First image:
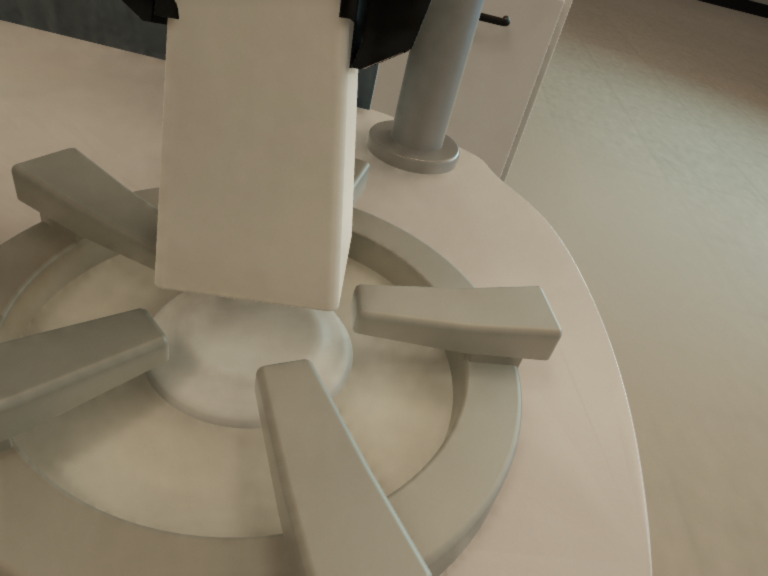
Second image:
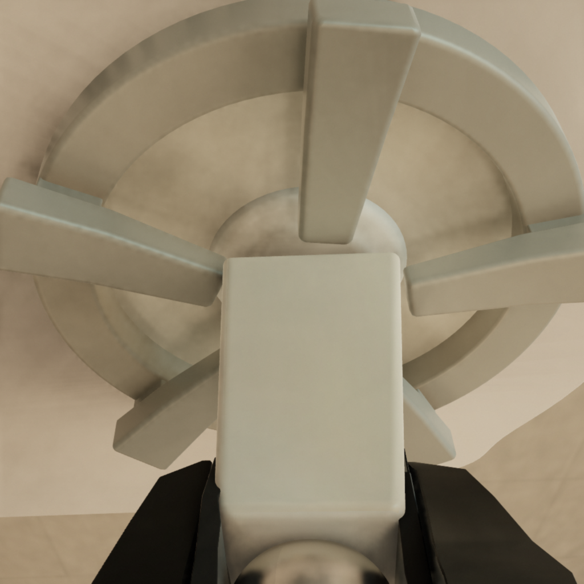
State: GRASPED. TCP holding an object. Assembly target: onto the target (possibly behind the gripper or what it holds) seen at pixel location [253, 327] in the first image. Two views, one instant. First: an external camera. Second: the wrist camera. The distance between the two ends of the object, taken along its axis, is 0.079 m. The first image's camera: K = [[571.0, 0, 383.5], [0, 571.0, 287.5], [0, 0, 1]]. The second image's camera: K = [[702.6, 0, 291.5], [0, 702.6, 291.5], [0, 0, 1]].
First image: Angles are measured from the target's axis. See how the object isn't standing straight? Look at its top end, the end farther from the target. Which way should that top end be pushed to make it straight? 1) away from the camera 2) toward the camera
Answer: 2

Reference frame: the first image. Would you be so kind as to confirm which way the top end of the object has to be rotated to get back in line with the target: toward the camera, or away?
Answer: Toward

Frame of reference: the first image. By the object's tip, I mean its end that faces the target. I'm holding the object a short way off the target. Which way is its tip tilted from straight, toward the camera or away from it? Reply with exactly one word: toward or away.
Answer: toward

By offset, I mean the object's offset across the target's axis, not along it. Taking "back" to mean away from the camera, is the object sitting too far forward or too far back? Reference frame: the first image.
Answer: too far back

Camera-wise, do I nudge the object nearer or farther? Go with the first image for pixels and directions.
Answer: nearer

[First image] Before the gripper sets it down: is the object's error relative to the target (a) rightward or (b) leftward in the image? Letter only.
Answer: a

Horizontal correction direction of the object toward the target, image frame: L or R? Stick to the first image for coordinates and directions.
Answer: L

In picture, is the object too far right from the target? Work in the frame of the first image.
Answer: Yes

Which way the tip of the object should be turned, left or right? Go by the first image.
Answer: It should be turned to the left.

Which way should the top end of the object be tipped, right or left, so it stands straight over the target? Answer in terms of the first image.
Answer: It should be tipped right.

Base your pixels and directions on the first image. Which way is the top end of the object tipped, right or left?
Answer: It's tipped left.
